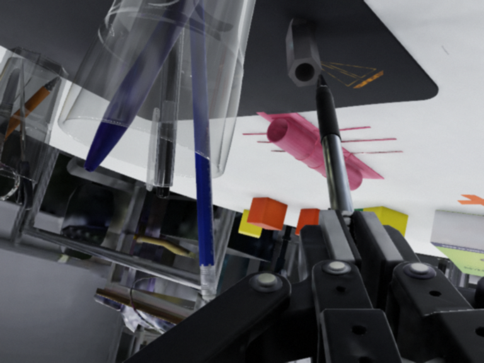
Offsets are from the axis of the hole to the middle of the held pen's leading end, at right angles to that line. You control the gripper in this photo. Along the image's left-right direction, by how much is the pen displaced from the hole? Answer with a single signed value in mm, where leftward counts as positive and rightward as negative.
-8 mm
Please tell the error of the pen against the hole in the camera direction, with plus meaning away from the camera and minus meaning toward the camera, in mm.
+3 mm
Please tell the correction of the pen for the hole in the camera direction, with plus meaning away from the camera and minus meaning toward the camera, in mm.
-3 mm
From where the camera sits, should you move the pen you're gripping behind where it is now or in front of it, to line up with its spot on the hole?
In front
